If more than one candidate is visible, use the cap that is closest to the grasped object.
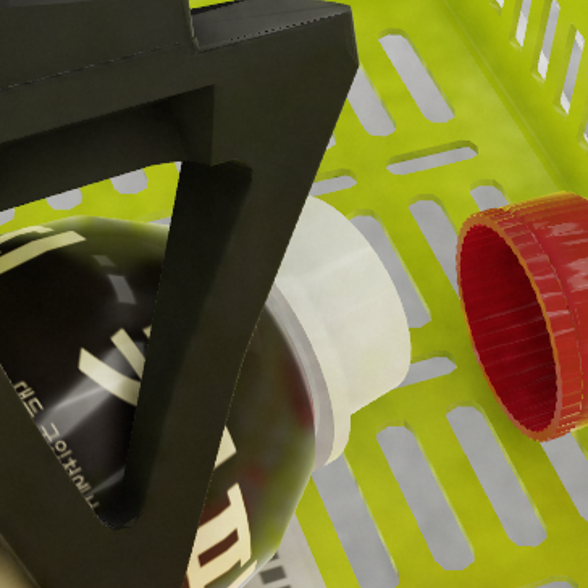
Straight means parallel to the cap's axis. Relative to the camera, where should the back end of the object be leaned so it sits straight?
Away from the camera

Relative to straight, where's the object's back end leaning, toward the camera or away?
It's leaning toward the camera.

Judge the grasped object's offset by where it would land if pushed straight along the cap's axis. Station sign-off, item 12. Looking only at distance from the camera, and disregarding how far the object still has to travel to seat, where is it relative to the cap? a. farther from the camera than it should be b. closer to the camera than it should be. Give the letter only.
b

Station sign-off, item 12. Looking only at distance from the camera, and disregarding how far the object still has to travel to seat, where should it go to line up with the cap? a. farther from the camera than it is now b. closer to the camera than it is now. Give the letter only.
a

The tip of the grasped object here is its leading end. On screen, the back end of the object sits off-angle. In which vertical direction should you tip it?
Up

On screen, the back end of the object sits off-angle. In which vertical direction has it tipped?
Down

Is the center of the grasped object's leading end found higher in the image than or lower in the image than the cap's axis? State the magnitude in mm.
higher, 13.2 mm

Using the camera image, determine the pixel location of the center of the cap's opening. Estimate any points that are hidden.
(506, 328)

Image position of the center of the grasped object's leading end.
(339, 293)

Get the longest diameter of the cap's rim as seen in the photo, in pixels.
218 px

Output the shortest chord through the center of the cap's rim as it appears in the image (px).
75 px

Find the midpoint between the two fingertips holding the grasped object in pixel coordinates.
(10, 540)

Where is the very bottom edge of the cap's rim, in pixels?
(538, 432)

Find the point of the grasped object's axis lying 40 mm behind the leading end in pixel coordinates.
(123, 415)

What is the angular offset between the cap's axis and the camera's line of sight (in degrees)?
70°

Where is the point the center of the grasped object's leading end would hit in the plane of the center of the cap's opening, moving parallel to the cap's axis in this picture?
(493, 247)
